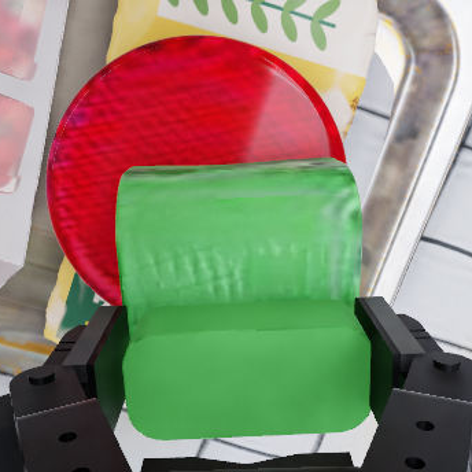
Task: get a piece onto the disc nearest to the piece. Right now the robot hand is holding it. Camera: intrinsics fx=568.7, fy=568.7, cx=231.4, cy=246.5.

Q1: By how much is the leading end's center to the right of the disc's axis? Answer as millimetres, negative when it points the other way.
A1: +14.0
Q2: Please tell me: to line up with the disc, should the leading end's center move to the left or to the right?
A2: Left
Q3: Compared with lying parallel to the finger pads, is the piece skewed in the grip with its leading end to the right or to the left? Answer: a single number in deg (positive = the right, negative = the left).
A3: 0
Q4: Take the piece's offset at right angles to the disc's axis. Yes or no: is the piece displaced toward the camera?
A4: No
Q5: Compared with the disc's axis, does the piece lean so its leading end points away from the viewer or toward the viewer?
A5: Away
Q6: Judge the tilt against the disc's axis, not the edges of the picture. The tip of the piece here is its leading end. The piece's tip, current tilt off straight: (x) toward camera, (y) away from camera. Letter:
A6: y
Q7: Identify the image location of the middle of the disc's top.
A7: (199, 196)
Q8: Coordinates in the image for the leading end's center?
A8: (236, 259)
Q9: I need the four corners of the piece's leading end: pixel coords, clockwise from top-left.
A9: (128, 165), (335, 156), (334, 345), (145, 353)
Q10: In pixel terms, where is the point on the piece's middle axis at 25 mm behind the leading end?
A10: (237, 284)
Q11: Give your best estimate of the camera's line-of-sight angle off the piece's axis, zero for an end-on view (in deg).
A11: 16
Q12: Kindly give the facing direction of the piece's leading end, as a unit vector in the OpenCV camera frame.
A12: [-0.01, -0.26, 0.97]
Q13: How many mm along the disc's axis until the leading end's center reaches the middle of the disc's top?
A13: Unclear when looking along the axis: about 0 to 9 mm. A side view would help.
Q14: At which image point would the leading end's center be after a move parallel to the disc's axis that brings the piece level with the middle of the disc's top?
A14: (236, 256)
